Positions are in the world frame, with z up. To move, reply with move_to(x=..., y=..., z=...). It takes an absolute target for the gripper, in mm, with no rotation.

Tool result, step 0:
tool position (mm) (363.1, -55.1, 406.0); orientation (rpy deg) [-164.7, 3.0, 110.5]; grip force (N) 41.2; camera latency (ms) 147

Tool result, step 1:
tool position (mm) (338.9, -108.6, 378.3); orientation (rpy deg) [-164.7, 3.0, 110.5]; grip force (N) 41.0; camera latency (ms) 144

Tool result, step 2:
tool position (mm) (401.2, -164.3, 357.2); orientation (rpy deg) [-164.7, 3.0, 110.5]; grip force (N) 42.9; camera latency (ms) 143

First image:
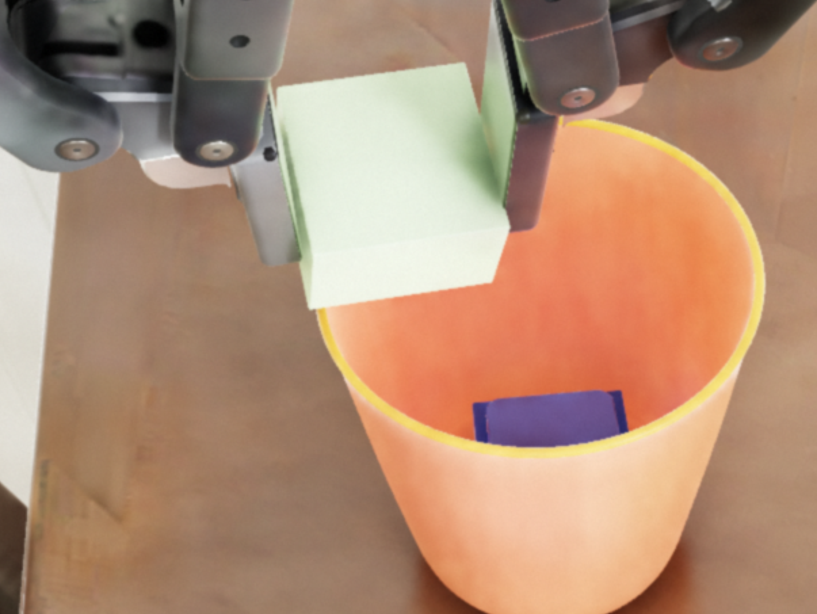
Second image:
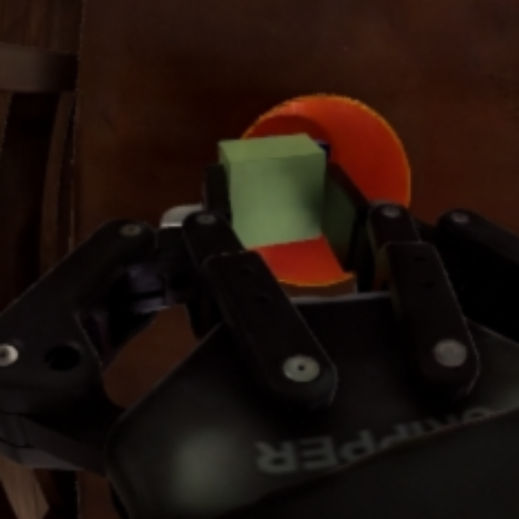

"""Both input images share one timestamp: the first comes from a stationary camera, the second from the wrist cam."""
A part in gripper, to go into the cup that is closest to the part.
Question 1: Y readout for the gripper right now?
-164.3
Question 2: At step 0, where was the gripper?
(363.1, -55.1, 406.0)
